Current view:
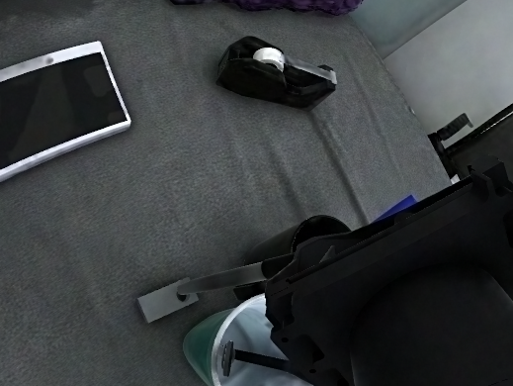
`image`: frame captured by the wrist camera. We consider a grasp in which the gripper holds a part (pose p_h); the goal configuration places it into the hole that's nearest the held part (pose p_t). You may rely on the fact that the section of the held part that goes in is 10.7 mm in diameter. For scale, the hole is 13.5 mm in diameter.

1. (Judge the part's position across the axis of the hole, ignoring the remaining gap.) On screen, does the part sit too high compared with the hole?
Yes

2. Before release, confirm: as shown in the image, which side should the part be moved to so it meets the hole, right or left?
Right

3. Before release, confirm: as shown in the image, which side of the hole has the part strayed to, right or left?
Left

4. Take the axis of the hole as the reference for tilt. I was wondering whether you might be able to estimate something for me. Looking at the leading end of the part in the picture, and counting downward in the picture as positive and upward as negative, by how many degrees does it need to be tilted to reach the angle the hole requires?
-7.2°

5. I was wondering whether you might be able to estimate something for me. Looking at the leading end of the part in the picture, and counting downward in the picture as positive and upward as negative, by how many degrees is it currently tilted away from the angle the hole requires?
+7.2°

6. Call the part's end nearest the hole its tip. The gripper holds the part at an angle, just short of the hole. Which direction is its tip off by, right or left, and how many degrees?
Left, 19.4 degrees

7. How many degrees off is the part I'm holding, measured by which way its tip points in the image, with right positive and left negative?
-19.4°

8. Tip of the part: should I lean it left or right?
Right.
